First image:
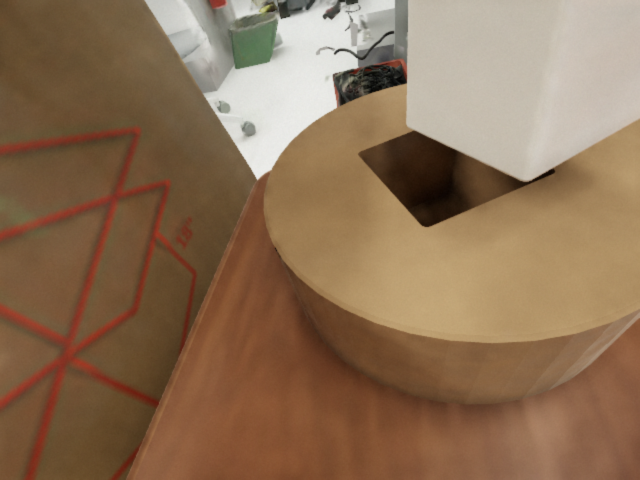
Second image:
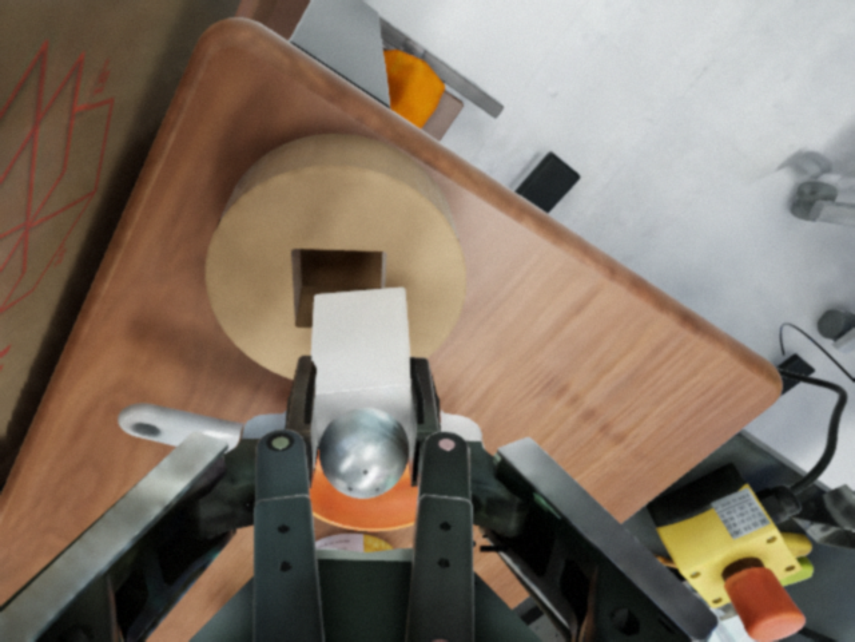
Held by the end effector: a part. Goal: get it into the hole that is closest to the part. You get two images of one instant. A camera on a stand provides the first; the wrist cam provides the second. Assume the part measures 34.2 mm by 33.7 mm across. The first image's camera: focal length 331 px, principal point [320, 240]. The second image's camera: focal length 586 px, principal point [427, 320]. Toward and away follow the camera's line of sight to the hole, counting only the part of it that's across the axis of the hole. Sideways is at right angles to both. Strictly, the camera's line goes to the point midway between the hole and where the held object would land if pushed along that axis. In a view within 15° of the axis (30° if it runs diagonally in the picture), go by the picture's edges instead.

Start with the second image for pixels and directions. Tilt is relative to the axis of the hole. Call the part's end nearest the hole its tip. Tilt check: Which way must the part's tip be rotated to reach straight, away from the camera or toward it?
The tip must be rotated 4.4° toward the camera.

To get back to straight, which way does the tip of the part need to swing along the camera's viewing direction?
Toward the camera

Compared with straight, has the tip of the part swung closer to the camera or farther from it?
farther

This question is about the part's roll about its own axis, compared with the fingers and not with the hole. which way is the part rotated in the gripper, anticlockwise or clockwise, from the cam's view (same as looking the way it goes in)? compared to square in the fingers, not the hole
anticlockwise

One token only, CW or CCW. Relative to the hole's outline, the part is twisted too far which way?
CCW

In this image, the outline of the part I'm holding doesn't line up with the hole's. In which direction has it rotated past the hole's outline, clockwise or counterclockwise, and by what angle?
Counterclockwise, 7.2°.

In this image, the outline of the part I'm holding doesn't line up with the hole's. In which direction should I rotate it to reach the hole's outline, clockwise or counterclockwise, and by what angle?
Clockwise, 7.2°.

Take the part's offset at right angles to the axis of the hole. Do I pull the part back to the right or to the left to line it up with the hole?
left

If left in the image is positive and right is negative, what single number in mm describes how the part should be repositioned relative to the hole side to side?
+9.9 mm

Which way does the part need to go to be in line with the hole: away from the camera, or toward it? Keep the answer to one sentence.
It needs to go toward the camera.

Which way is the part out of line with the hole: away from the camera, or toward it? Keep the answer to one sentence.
It is out of line away from the camera.
